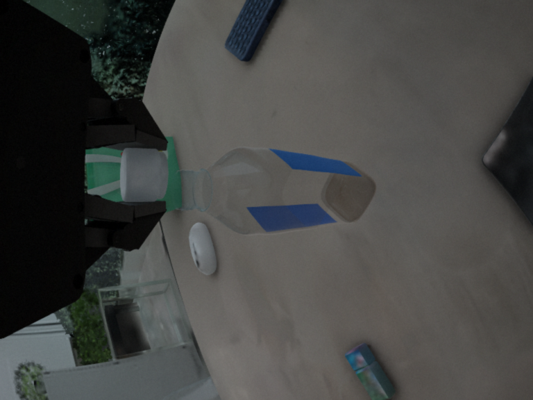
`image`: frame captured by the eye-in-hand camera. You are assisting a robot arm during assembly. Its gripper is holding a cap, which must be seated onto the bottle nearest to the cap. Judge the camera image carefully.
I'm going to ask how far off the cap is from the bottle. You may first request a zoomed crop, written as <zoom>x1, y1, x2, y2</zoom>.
<zoom>110, 120, 220, 230</zoom>
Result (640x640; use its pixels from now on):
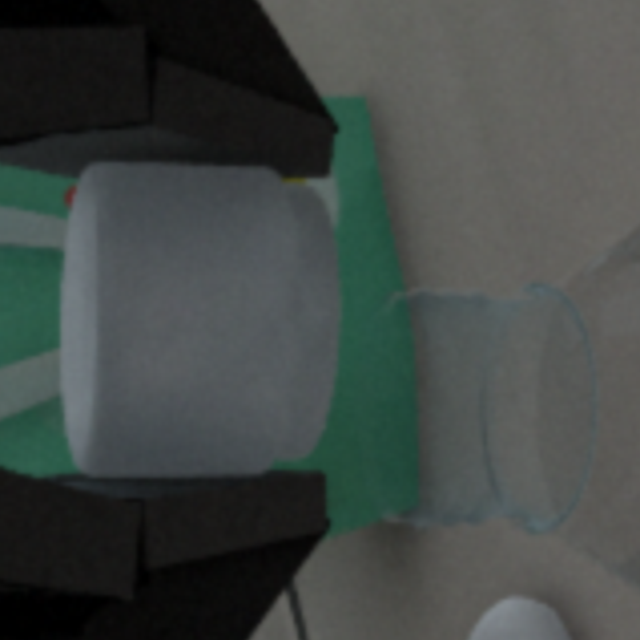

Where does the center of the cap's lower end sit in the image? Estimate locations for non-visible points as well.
[300, 321]

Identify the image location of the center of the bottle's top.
[406, 408]

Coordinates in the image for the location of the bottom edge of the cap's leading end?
[299, 459]

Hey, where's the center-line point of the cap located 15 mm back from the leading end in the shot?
[165, 319]

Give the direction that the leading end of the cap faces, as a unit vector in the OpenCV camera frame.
[0.78, -0.02, 0.63]

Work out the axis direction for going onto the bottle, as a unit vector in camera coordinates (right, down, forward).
[0.76, -0.02, 0.64]

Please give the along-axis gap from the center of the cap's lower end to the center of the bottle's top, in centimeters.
1.33

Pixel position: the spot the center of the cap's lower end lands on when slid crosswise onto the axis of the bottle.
[294, 408]

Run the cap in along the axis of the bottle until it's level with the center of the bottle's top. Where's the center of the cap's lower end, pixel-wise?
[414, 324]

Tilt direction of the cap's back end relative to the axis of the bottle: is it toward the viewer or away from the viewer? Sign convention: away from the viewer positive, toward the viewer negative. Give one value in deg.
1.1

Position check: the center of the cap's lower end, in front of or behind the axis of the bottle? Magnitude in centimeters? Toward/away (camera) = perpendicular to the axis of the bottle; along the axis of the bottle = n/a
0.19 cm in front

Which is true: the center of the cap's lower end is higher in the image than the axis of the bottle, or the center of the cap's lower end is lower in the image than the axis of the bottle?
Higher

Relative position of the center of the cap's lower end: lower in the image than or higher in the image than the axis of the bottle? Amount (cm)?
0.92 cm higher
